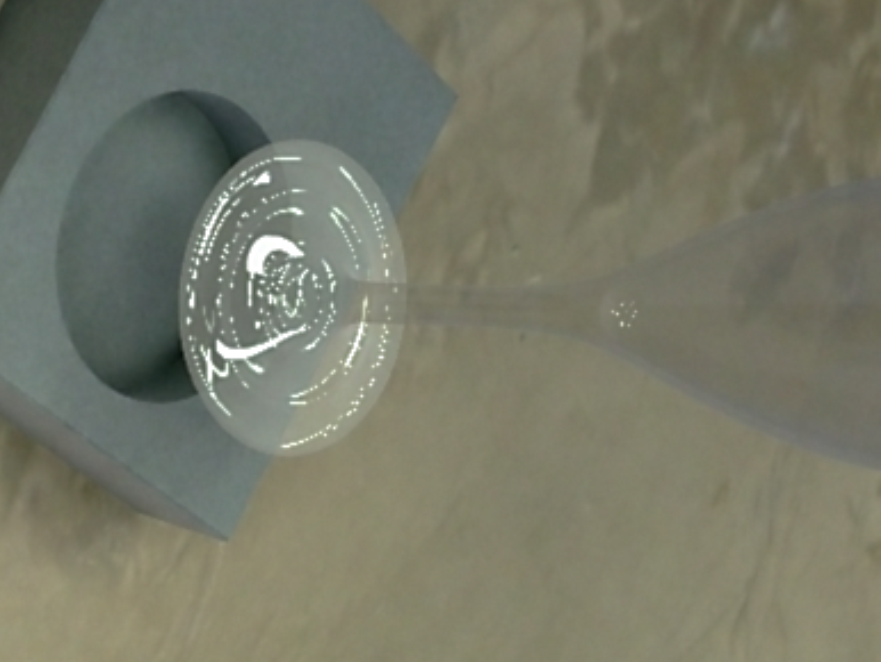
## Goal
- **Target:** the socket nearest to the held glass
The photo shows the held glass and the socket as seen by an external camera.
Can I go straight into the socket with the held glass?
Not yet. Swing the held glass's rear end 7° down in the image, pivoting on its leading end. Shift the held glass 6 mm up in the image and 12 mm closer to the camera. Then guide it straight in.
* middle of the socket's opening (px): (178, 249)
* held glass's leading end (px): (289, 299)
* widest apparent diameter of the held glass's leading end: 313 px
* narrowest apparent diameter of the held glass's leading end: 218 px
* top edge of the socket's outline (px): (211, 92)
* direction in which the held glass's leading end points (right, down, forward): [-0.63, -0.12, 0.77]
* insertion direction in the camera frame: [-0.60, -0.24, 0.76]
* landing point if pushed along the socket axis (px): (209, 282)
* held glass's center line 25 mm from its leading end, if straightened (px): (370, 316)
